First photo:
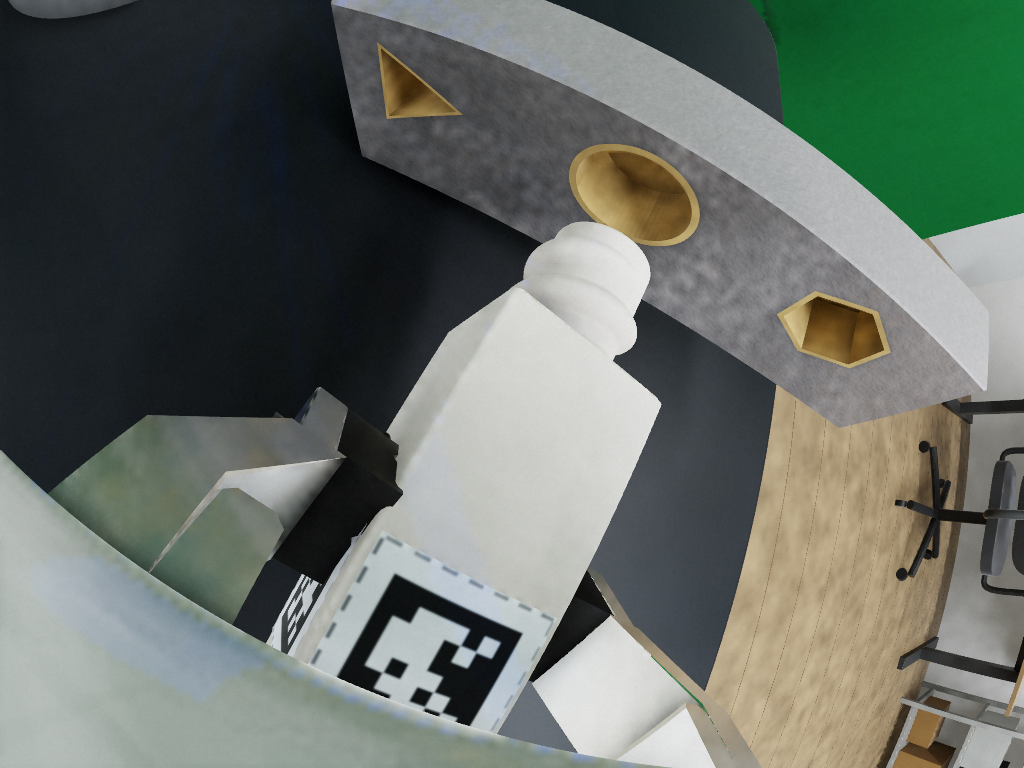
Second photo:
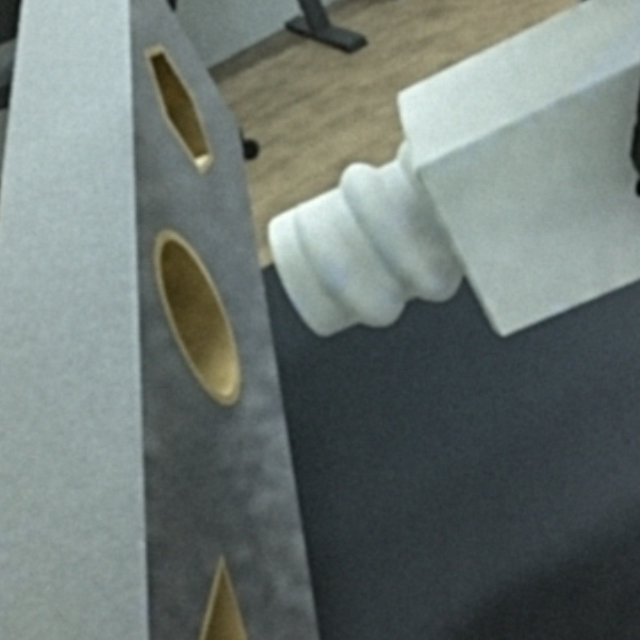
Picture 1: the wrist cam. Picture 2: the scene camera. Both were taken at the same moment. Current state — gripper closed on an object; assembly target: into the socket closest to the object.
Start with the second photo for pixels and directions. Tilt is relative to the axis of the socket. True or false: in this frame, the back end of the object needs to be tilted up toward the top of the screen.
False

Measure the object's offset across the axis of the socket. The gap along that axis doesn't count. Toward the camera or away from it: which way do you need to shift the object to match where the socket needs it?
Toward

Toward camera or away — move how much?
1 mm toward the camera.

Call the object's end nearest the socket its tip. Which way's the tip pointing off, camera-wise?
Away from the camera.

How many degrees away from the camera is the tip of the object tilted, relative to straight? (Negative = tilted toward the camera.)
4°

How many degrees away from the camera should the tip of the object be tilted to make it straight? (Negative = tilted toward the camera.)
-4°
